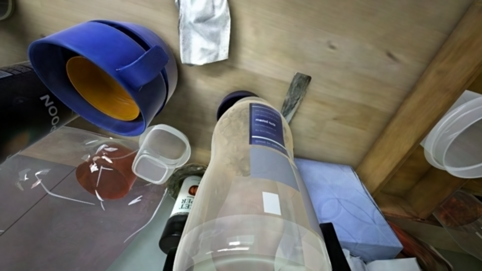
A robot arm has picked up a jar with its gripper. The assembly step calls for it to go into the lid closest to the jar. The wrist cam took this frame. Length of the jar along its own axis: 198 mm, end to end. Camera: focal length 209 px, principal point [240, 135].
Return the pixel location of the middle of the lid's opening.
[241, 118]

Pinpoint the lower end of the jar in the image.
[251, 119]

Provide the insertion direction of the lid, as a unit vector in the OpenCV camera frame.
[0.04, -0.51, 0.86]

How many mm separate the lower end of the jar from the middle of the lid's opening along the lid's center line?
Hard to tell from this far: roughly 0 to 17 mm. A closer look would settle it.

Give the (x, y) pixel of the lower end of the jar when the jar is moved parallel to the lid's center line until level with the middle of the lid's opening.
[251, 118]

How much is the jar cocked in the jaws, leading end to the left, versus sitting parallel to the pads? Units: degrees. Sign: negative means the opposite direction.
0

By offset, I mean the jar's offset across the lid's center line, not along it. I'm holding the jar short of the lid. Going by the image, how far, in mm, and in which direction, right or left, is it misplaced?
13.1 mm, right

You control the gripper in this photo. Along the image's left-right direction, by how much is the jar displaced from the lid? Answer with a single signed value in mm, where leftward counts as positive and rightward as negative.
-13.1 mm
